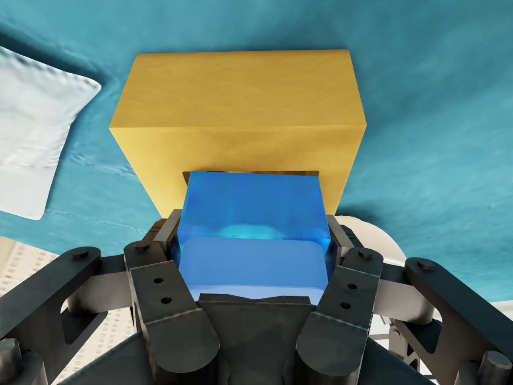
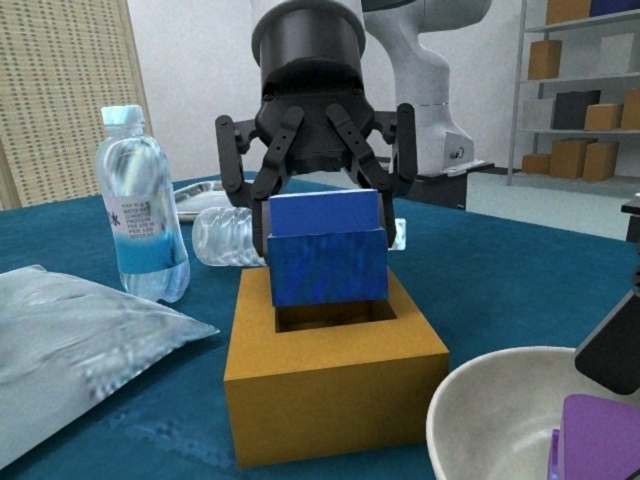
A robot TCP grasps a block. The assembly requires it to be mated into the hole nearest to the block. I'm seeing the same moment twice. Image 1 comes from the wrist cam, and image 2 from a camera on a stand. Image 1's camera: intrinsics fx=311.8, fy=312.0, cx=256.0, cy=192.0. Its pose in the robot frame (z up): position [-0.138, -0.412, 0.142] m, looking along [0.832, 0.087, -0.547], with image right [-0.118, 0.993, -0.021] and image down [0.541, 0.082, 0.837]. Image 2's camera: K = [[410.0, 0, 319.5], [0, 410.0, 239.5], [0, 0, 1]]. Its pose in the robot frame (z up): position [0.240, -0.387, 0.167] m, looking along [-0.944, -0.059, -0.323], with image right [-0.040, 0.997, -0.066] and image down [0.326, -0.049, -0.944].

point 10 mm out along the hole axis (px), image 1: [252, 222]
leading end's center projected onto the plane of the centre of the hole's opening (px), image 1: [253, 205]
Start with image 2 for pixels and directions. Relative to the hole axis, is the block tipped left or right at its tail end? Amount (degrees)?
0°
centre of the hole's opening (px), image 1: [253, 206]
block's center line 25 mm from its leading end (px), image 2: [325, 247]
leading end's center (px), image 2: [328, 287]
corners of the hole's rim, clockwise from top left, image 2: [274, 281], [370, 271], [398, 318], [275, 333]
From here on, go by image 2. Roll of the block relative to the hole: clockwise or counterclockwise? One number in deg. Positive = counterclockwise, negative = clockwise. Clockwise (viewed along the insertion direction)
-5
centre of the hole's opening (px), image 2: [329, 298]
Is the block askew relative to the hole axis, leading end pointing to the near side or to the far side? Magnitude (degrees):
11° to the near side
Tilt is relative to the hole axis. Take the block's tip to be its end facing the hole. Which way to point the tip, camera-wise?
Away from the camera.
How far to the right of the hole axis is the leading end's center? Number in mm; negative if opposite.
0
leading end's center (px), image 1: [252, 215]
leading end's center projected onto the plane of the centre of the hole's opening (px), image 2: [329, 297]
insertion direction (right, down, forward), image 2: [0.07, 0.94, 0.32]
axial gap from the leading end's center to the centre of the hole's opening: 6 mm
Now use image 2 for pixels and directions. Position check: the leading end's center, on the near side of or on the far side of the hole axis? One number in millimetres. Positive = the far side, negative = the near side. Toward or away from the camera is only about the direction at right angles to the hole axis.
1
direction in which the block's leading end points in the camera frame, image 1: [0.01, -0.72, 0.70]
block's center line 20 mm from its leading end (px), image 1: [252, 245]
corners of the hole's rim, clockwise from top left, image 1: [181, 171], [320, 170], [306, 232], [205, 232]
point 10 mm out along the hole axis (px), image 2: [328, 283]
